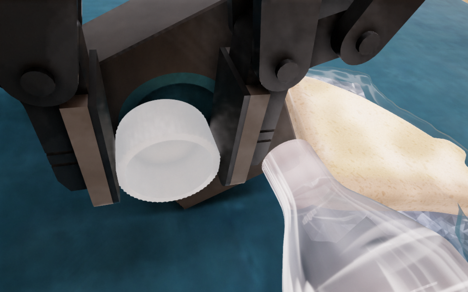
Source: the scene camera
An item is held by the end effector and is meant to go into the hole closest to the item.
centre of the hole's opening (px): [178, 121]
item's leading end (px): [163, 133]
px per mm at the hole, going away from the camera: 2.0
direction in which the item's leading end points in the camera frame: [-0.28, -0.70, 0.66]
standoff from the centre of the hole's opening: 7.1 mm
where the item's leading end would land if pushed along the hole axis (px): [160, 119]
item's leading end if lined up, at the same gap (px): [182, 135]
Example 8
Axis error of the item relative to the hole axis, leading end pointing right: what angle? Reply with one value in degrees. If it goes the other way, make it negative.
0
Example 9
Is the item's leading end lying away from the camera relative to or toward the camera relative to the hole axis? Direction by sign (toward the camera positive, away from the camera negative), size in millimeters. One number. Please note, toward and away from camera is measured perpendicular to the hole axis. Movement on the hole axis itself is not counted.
2.9
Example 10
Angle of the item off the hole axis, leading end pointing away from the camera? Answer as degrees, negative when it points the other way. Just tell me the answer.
1
